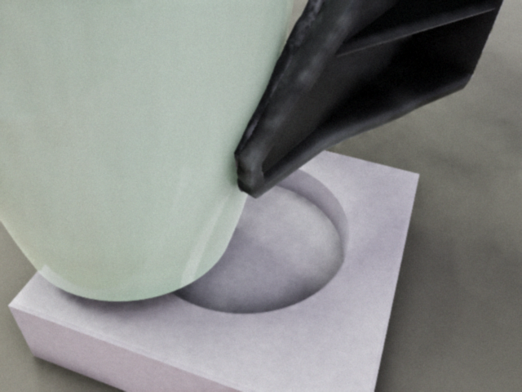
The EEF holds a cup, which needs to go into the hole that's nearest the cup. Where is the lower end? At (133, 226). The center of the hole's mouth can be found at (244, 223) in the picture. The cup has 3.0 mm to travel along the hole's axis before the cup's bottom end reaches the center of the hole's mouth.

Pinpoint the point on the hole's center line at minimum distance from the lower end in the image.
(244, 216)
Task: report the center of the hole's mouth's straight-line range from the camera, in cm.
15.3 cm
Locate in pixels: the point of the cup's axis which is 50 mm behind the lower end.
(115, 59)
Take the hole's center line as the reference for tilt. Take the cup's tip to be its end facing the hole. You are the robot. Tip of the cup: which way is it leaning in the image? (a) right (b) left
b
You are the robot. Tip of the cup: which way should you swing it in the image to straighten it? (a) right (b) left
a
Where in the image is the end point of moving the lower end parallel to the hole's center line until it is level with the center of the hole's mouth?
(134, 233)
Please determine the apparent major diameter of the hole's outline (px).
213 px
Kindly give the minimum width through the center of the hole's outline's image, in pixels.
156 px
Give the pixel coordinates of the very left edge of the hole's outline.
(136, 233)
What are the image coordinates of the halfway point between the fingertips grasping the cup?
(102, 74)
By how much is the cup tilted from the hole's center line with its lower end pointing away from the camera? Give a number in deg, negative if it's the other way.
-4
